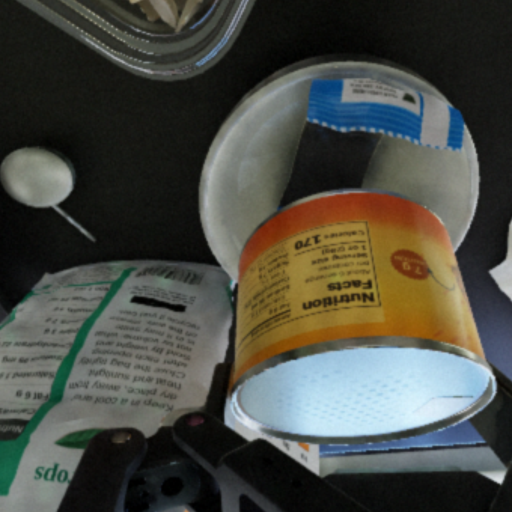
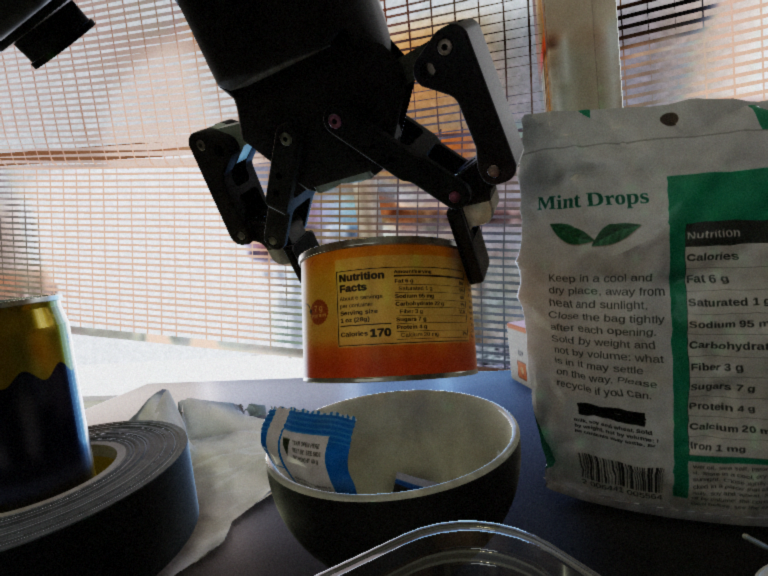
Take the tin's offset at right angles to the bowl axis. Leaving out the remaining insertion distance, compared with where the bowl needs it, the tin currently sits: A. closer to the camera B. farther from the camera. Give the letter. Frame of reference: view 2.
B
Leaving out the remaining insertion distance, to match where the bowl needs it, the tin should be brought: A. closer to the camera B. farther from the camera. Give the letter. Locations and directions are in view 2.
A
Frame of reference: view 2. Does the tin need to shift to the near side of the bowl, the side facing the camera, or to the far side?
near
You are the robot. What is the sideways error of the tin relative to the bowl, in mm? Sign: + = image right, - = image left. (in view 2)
+2 mm
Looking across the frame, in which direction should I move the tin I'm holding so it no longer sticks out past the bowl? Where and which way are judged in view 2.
To the left.
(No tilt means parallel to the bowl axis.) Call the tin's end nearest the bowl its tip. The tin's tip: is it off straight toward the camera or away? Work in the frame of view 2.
Toward, by 13.3°.
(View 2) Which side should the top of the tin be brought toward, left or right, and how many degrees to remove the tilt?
Left, 3.8°
